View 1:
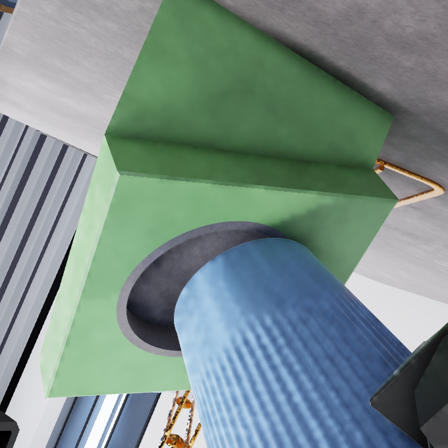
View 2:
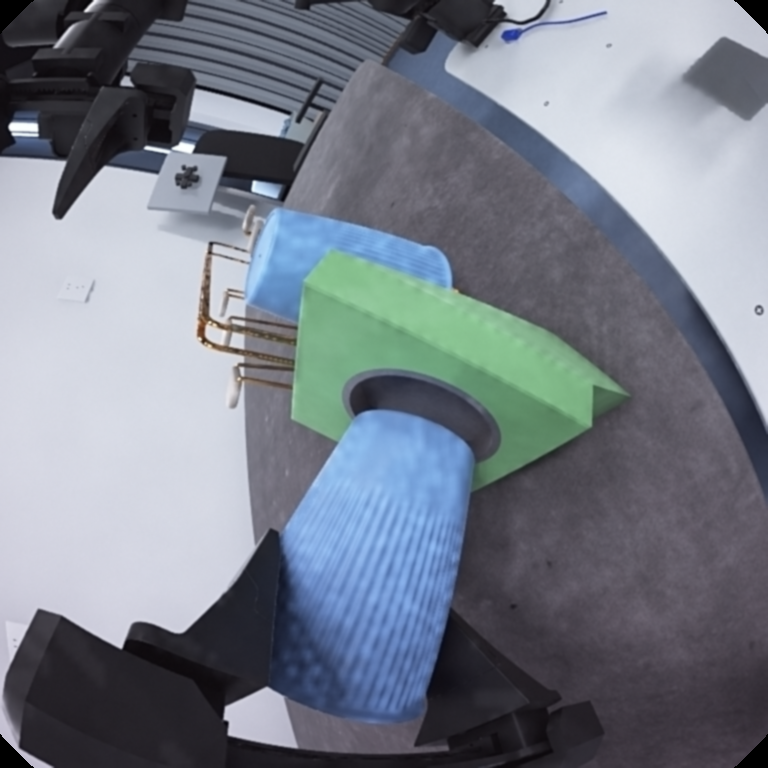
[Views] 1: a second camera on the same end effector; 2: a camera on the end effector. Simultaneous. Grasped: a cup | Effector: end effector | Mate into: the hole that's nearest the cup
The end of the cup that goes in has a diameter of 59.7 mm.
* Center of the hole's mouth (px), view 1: [210, 294]
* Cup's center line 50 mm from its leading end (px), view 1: [310, 407]
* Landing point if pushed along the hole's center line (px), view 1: [243, 289]
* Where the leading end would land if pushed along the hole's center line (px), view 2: [415, 438]
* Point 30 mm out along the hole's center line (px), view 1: [239, 359]
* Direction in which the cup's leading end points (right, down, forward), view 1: [-0.35, -0.61, 0.71]
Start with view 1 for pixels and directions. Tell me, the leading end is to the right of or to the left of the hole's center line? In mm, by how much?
Right, 12 mm
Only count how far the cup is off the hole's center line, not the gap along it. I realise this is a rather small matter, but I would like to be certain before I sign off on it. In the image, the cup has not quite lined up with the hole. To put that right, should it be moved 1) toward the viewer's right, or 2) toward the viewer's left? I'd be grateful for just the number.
2
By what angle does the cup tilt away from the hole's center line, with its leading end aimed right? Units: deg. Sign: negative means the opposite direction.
-3
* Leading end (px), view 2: [413, 443]
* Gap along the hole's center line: 3 mm
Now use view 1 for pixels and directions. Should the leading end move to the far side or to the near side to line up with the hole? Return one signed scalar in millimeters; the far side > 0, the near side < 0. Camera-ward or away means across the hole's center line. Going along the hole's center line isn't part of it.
-5
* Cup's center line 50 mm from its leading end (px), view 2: [373, 548]
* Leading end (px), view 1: [245, 294]
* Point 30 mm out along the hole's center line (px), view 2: [393, 488]
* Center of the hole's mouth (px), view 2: [418, 425]
